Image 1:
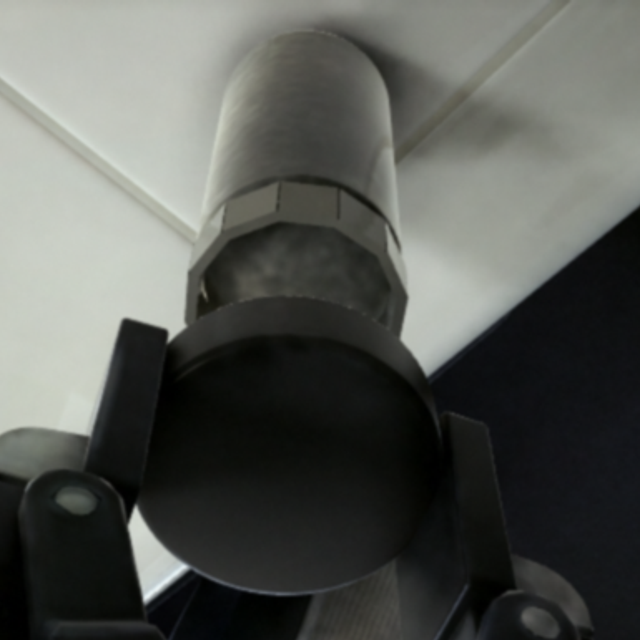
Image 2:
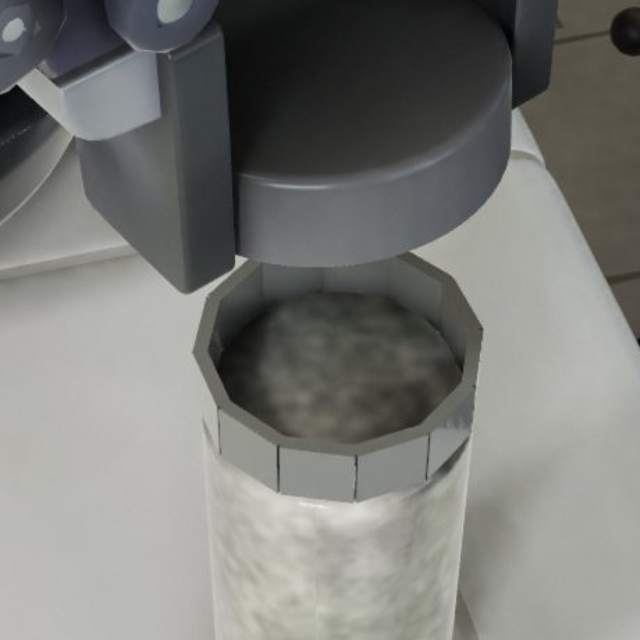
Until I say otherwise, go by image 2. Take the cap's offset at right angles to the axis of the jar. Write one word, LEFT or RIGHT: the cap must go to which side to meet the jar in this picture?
RIGHT
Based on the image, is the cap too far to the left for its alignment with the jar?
Yes
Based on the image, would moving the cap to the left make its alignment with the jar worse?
Yes
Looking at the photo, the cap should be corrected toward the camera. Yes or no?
Yes
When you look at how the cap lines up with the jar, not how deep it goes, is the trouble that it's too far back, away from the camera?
Yes
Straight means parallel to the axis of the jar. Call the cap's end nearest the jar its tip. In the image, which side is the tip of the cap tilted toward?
Right
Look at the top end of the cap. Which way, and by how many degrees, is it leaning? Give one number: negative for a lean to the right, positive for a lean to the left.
+3°
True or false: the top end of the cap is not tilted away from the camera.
False
